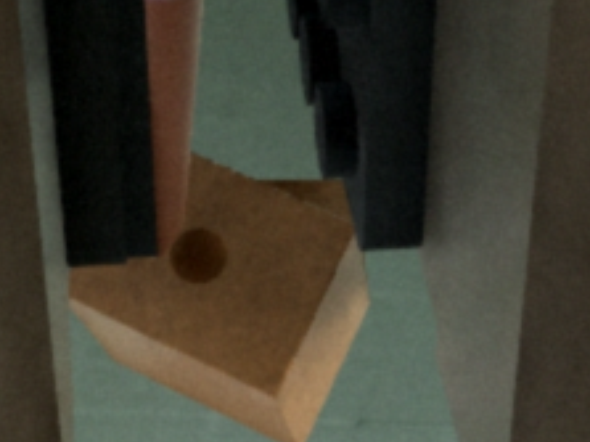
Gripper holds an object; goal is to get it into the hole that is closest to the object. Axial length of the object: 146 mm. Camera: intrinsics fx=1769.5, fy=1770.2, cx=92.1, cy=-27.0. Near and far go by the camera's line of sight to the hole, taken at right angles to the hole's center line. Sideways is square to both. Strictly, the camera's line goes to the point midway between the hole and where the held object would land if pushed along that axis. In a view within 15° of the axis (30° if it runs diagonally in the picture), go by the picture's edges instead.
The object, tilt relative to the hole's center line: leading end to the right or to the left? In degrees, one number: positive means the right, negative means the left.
-7
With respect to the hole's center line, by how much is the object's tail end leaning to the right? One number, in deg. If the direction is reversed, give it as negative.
7
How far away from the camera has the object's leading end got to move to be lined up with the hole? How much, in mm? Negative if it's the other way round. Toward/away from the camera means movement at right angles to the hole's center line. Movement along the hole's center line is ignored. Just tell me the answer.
0.8
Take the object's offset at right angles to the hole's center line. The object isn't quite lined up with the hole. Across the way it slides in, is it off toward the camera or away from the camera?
toward
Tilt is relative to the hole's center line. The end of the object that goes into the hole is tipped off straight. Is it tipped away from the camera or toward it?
away
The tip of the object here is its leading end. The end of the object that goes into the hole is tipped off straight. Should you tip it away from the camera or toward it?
toward
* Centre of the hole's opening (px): (198, 255)
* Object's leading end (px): (156, 244)
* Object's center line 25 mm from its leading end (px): (155, 189)
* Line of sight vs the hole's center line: 16 degrees
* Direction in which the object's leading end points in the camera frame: [0.04, 0.39, 0.92]
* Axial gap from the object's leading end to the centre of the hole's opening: 16.3 mm
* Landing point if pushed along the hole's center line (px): (173, 275)
